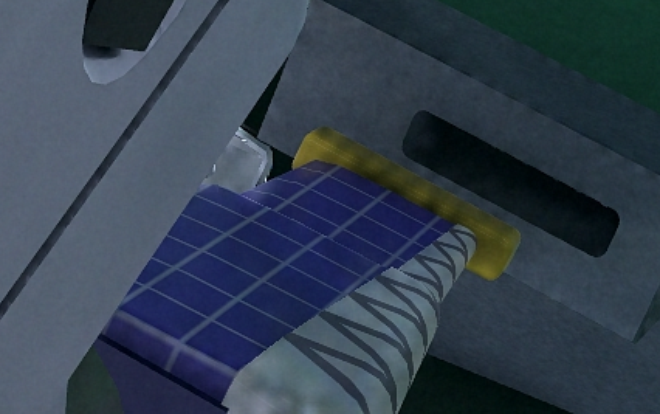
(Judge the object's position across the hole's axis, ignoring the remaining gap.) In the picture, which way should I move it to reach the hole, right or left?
right

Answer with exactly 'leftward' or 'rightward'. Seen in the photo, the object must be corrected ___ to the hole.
rightward

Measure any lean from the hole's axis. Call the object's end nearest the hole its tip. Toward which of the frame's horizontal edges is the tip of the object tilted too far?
Toward the bottom edge

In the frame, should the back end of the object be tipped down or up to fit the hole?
down

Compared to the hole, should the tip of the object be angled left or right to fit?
Right.

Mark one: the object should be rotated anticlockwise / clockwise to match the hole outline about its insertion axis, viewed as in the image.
anticlockwise

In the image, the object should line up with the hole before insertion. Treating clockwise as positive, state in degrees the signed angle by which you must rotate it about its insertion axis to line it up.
-2°
